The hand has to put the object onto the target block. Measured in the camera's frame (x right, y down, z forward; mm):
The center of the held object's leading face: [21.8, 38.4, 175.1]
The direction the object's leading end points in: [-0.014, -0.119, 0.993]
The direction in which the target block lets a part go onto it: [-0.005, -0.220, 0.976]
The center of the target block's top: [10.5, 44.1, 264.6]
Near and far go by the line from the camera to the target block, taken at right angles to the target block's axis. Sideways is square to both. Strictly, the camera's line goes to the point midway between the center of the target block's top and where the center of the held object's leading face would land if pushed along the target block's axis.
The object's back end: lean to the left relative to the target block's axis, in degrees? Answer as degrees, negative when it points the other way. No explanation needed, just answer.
-2
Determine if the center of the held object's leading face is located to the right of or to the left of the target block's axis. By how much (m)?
right, 0.016 m
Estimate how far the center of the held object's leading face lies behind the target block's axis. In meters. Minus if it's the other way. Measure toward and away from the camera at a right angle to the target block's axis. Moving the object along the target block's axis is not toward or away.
-0.023
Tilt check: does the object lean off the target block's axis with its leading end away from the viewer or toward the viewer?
away
